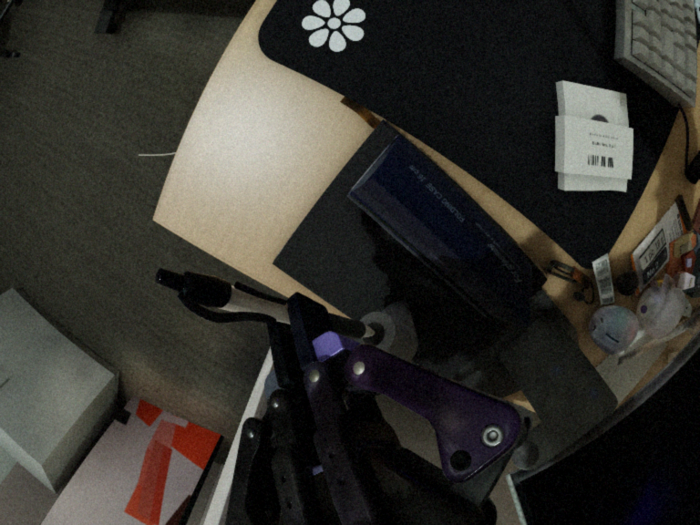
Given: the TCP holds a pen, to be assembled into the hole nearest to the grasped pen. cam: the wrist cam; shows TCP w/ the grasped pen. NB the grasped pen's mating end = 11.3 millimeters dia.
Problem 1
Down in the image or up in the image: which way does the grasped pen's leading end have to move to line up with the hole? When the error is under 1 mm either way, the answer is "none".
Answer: none

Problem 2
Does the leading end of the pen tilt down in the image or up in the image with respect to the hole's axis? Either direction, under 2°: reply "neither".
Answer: Up

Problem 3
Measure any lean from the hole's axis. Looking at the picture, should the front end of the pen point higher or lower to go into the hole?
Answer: lower

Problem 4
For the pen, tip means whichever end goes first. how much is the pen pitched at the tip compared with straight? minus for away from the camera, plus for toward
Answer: -4°

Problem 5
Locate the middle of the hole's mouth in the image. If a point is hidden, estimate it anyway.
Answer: x=373, y=334

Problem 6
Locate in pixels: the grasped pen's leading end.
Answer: x=372, y=333

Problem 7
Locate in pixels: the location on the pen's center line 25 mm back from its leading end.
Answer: x=351, y=328

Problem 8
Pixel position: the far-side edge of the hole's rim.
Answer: x=363, y=329

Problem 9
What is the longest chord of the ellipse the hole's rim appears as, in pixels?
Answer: 25

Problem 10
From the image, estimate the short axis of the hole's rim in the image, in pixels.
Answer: 21

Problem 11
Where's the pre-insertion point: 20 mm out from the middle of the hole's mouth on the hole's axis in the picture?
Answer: x=357, y=326

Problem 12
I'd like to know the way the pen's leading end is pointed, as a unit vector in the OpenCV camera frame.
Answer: [0.54, 0.29, 0.79]

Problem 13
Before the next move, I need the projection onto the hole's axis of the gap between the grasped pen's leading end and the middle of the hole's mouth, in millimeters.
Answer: 2

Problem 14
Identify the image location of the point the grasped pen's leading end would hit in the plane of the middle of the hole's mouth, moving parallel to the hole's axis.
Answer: x=374, y=333

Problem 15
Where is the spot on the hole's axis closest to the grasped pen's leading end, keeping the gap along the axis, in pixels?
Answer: x=371, y=333

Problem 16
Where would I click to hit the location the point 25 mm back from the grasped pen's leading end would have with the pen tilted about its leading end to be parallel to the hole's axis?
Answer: x=351, y=323
